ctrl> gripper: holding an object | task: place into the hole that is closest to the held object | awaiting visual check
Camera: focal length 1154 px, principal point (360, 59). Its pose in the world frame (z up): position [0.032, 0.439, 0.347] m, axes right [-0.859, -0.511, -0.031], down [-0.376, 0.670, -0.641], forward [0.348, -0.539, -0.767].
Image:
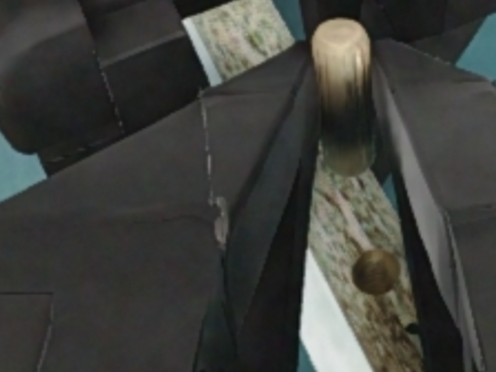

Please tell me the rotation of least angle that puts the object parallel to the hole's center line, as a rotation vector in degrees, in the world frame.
[-12, -8, 0]

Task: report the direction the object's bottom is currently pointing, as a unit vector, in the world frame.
[-0.14, 0.20, -0.97]

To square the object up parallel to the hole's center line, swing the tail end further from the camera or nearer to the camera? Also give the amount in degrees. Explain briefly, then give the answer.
Bottom at (349, 165)
20 mm back along its center line: (341, 57)
If it were straight, that would be at (343, 81)
The difference has a component of 27.4 px further from the camera
At about 5.58 px/mm, that's 27.4 / 5.58 = 4.9 mm
Its tail end leans asin(4.9 / 20) = 14° that way, so its bottom points nearer to the camera
So: nearer, 14 degrees

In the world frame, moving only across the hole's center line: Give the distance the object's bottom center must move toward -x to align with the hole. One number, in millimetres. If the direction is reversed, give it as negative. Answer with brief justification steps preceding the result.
Move to the right ≈ 3.2 mm, along [-0.83, -0.55, 0.00]
Move further from the camera ≈ -7.9 mm, along [0.55, -0.83, 0.00]
x: 3.2 × -0.83 + -7.9 × 0.55 = -7.0 mm
So: 7.0

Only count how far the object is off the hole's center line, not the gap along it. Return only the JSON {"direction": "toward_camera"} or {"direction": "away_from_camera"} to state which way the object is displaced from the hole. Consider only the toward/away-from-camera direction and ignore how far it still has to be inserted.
{"direction": "away_from_camera"}

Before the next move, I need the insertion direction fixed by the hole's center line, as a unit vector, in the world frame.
[0.00, 0.00, -1.00]

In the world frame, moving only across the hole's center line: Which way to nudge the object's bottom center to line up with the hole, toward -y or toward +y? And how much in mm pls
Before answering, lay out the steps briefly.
Move to the right ≈ 3.2 mm, along [-0.83, -0.55, 0.00]
Move further from the camera ≈ -7.9 mm, along [0.55, -0.83, 0.00]
y: 3.2 × -0.55 + -7.9 × -0.83 = 4.8 mm
So: +y, 4.8 mm
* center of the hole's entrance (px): (375, 271)
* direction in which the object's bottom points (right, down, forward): [0.05, 0.81, 0.59]
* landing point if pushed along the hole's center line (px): (353, 229)
